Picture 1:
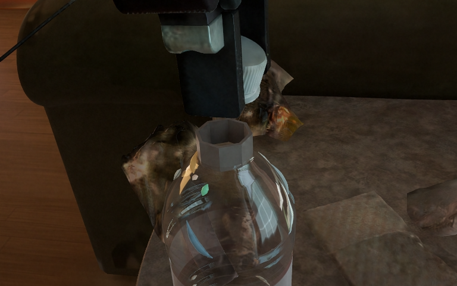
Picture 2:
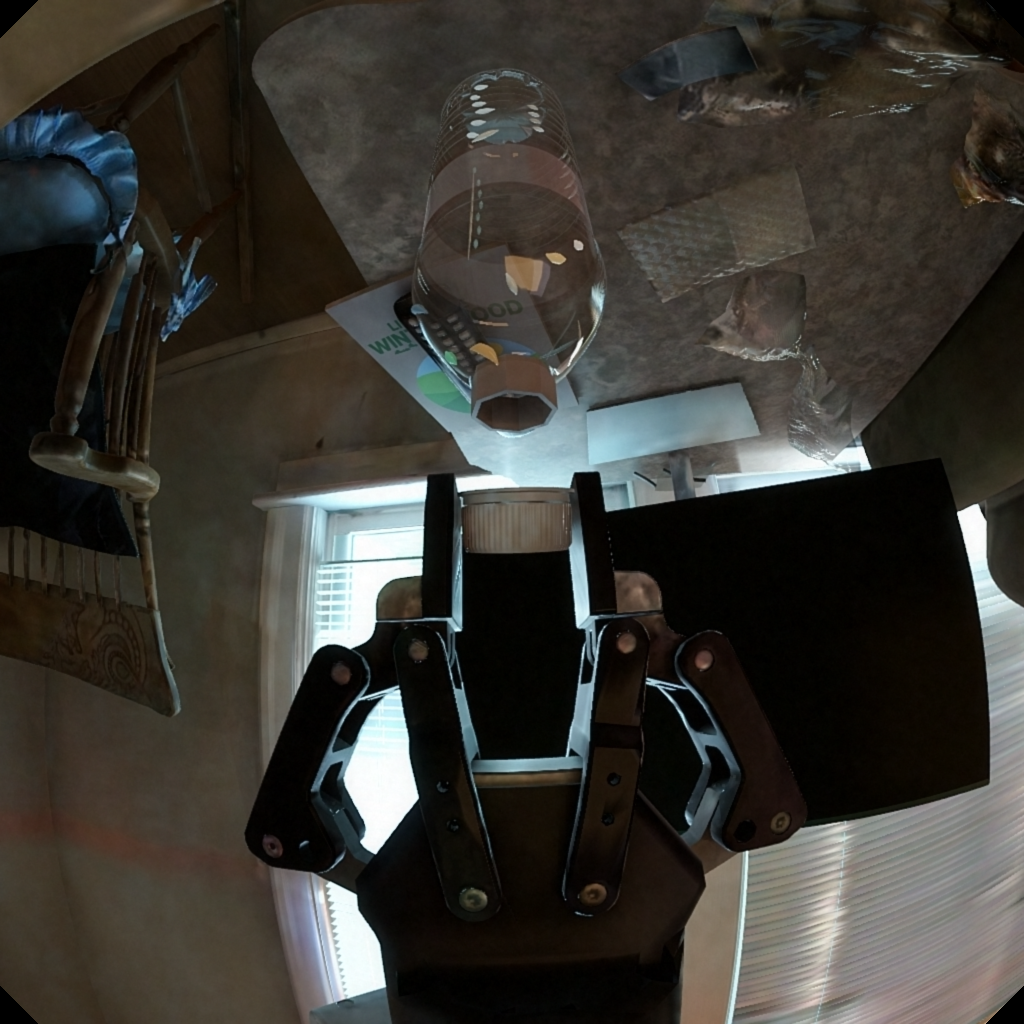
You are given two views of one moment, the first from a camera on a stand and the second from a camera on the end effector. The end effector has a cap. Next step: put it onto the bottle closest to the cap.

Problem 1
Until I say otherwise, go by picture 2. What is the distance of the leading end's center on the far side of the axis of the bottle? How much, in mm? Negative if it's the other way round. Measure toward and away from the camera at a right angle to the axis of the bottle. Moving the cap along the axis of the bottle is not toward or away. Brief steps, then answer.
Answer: Picture 2: leading end at (515, 490), bottle at (513, 413)
Picture 1: leading end at (222, 82), bottle at (223, 132)
Let g be the gap along the axis, d the offset away from picture 2's camera, and s the offset to the right in picture 2
s ≈ -0.2 mm
In picture 2 it looks 20.1 mm out along the axis: 0.86 g + 0.51 d = 20.1
In picture 1 it looks 0.5 mm across the axis (right is positive): 0.95 d + 0.32 s = 0.5
Solving: g = 23.0 mm, d = 0.6 mm
Answer: 0.6
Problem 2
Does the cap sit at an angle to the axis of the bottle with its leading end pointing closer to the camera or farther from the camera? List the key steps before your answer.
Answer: If it were straight, the cap would be seen about 69° from end-on
It's seen about 86° from end-on
Its tail end leans 86 - 69 = 17° farther from the camera, so its leading end points closer to the camera
Answer: closer
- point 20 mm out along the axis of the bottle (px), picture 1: (221, 89)
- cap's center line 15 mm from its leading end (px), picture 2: (517, 547)
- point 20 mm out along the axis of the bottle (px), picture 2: (516, 479)
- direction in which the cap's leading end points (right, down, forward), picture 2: [-0.03, -1.00, 0.03]
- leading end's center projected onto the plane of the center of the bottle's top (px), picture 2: (513, 414)
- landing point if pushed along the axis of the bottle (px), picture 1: (224, 132)
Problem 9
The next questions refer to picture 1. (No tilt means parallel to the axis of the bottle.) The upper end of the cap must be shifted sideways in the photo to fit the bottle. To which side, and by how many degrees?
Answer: Left, 16°
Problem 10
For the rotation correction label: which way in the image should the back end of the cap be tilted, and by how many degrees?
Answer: Left, 16°
